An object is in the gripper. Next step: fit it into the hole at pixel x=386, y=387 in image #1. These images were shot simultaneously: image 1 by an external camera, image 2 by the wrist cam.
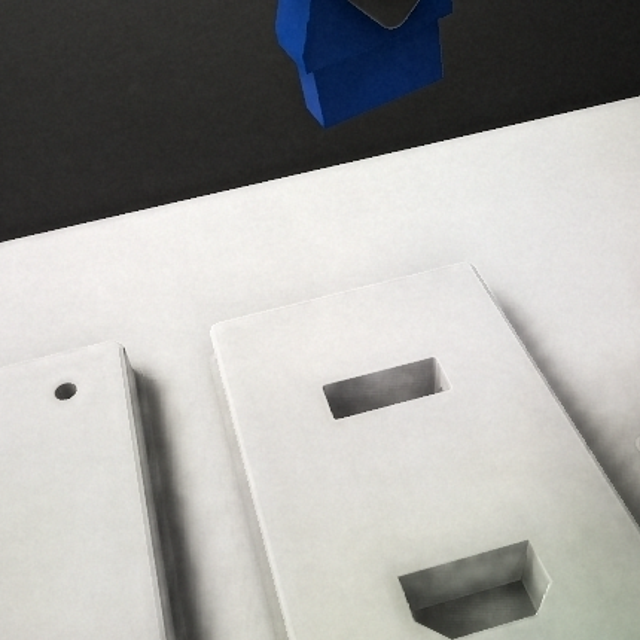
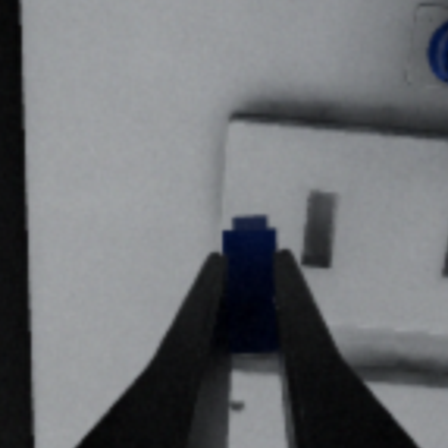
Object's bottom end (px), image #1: (374, 92)
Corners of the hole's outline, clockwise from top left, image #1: (321, 385), (435, 356), (452, 388), (334, 419)
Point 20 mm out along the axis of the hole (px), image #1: (383, 295)
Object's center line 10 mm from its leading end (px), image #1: (364, 25)
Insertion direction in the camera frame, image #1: [0.09, 0.68, 0.72]
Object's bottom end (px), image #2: (253, 259)
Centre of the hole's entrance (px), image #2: (320, 230)
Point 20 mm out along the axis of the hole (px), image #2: (325, 254)
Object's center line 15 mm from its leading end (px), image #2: (252, 296)
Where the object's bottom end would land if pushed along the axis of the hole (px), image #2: (257, 205)
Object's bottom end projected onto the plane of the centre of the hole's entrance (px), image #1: (382, 314)
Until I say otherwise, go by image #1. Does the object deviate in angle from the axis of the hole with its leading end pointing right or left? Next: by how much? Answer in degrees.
6° right
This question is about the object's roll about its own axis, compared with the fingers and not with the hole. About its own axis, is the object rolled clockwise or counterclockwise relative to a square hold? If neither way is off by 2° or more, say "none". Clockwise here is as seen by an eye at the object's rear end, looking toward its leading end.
none
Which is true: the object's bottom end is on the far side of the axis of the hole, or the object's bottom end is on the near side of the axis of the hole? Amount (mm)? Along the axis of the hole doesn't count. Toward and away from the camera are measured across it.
17 mm to the far side
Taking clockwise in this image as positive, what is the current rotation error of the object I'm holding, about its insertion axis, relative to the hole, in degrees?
-8°
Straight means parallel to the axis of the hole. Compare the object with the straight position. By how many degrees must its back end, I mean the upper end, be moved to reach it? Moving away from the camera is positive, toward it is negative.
+4°
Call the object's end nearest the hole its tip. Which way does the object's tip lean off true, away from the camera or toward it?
Away
